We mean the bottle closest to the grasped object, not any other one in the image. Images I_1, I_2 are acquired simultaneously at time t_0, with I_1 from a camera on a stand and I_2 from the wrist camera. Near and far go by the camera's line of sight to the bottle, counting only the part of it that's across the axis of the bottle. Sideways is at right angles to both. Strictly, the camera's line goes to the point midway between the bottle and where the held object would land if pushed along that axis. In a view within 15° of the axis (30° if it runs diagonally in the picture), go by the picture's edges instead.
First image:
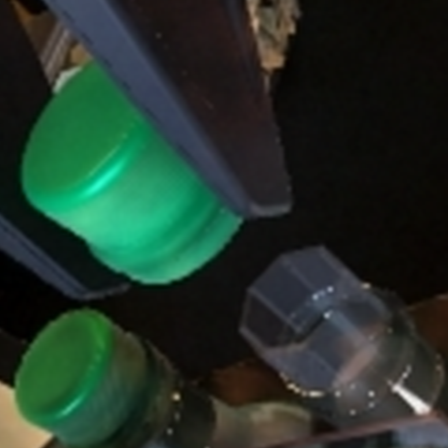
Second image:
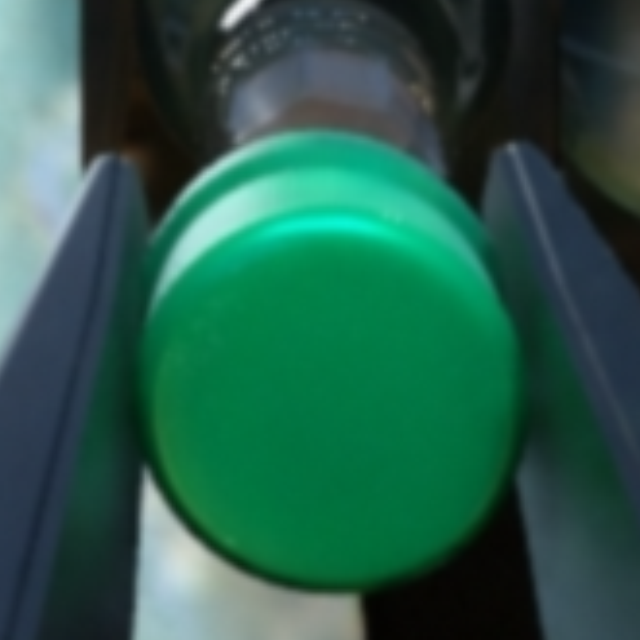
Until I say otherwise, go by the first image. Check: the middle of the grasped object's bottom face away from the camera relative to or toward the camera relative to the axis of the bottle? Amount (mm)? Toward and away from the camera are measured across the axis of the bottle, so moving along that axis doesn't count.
Toward, 1.8 mm

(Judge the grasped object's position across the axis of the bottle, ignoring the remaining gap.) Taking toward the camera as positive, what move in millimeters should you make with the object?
-1.8 mm

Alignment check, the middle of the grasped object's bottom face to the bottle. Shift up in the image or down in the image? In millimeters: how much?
0.0 mm
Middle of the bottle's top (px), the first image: (291, 300)
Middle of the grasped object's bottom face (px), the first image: (186, 204)
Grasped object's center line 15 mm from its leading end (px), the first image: (111, 142)
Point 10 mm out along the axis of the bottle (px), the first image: (256, 268)
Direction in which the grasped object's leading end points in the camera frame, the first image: [0.59, 0.43, 0.69]
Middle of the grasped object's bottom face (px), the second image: (319, 301)
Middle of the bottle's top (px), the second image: (328, 195)
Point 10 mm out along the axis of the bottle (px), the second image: (329, 234)
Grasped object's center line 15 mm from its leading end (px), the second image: (327, 381)
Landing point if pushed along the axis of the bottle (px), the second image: (316, 180)
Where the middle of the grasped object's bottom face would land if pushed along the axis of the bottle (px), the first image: (296, 305)

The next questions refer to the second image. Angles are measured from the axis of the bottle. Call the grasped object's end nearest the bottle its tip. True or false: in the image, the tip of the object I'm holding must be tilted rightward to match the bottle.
True
